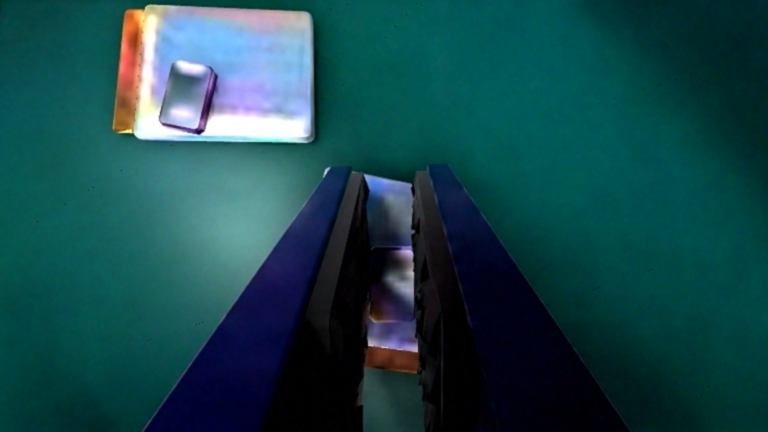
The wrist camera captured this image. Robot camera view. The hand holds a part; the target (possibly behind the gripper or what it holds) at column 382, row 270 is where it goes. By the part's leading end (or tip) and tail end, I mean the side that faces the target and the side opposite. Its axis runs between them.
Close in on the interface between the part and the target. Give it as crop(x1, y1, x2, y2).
crop(170, 52, 550, 432)
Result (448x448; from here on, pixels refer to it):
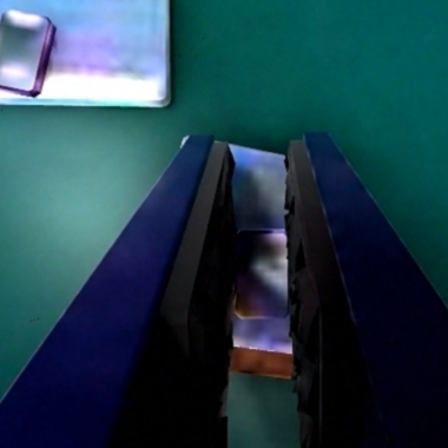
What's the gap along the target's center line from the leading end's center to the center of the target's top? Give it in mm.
Hard to tell when looking along the axis: roughly 1 to 12 mm. A side view would settle it.
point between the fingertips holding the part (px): (260, 221)
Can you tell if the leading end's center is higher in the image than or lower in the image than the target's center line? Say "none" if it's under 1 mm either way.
lower
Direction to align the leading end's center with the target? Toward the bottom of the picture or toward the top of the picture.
up
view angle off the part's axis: 10°
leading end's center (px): (262, 272)
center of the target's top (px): (250, 258)
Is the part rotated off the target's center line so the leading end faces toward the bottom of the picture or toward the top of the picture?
up
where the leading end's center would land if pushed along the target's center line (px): (260, 270)
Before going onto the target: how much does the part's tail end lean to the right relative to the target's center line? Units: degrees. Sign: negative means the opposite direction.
-3
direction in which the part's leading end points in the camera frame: [0.02, -0.04, 1.00]
